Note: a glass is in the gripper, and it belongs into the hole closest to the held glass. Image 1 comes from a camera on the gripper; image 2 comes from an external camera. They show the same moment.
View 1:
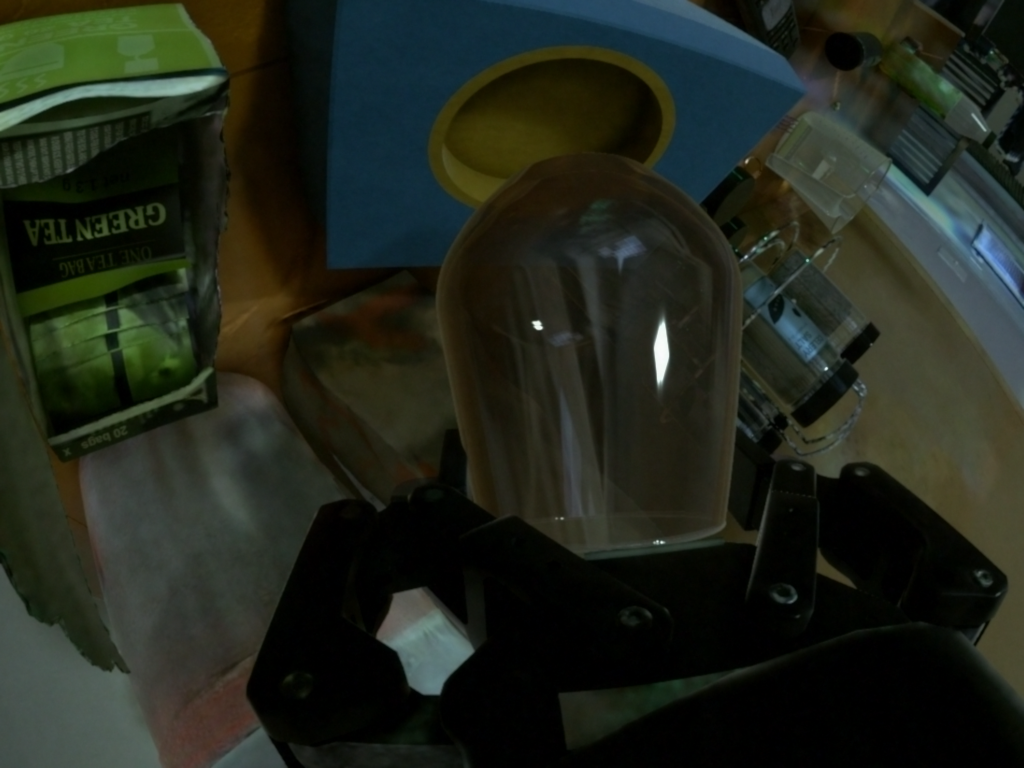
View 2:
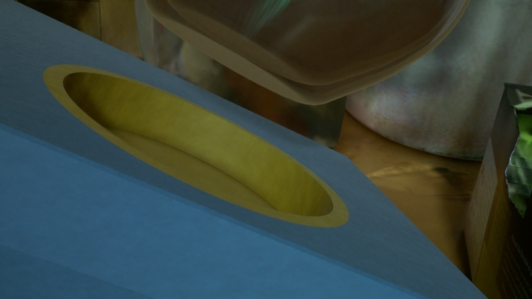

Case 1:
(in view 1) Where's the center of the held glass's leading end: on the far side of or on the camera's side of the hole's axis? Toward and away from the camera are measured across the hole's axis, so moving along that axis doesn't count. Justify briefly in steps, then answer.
View 1: leading end at (579, 192), hole at (555, 144)
View 2: leading end at (230, 61), hole at (205, 138)
Let g be the gap along the axis, d the offset away from view 1's camera, and s the offset to the right in view 1
s ≈ 3.2 mm
In view 1 it looks 17.4 mm out along the axis: 0.75 g + 0.66 d - 0.01 s = 17.4
In view 2 it looks 21.3 mm out along the axis: 0.98 g + 0.16 d - 0.15 s = 21.3
Solving: g = 22.0 mm, d = 1.4 mm
Answer: far side
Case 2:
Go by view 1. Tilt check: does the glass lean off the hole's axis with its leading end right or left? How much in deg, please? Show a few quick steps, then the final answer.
Leading end at (579, 192)
50 mm back along its center line: (592, 337)
If it were straight, that would be at (617, 328)
The difference has a component of 26.7 px left
At about 3.36 px/mm, that's 26.7 / 3.36 = 7.9 mm
Its rear end leans asin(7.9 / 50) = 9° that way, so its leading end points right
Answer: right, 9 degrees
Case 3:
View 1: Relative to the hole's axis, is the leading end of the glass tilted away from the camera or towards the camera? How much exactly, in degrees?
towards, 5 degrees
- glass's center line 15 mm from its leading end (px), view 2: (258, 11)
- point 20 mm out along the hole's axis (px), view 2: (237, 73)
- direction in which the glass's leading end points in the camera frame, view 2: [-0.49, 0.87, 0.01]
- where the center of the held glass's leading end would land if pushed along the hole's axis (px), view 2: (194, 134)
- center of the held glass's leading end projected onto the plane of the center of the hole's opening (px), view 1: (564, 144)
